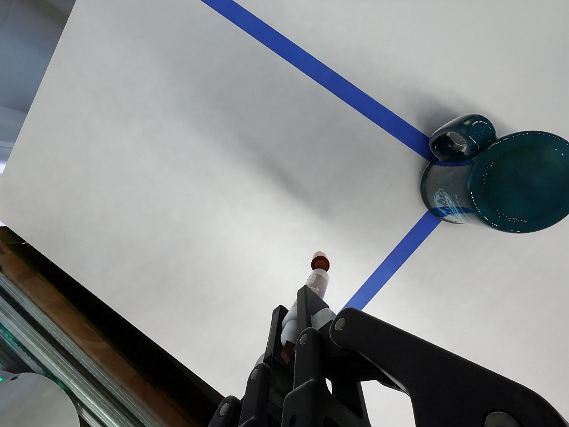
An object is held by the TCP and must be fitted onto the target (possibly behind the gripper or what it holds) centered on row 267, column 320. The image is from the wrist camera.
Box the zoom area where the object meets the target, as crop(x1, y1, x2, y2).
crop(270, 230, 370, 330)
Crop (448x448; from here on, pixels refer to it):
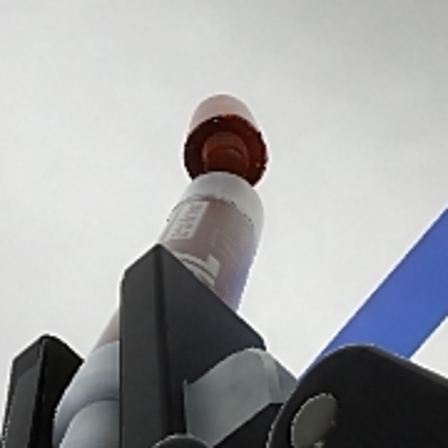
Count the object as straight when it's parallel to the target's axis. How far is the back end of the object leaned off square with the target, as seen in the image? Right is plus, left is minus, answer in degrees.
-9°
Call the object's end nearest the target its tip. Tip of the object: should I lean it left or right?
Left.
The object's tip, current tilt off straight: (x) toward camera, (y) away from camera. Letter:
y
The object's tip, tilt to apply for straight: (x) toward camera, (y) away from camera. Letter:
x
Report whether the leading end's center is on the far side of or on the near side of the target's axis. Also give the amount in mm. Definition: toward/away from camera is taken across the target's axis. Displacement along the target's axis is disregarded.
far side, 8.4 mm
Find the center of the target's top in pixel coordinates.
(226, 165)
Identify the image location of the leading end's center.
(221, 213)
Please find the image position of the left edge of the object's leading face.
(179, 212)
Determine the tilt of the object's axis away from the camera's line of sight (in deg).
19 degrees
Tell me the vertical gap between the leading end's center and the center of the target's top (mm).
5.1 mm
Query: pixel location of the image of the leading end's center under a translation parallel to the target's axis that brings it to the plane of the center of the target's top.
(221, 204)
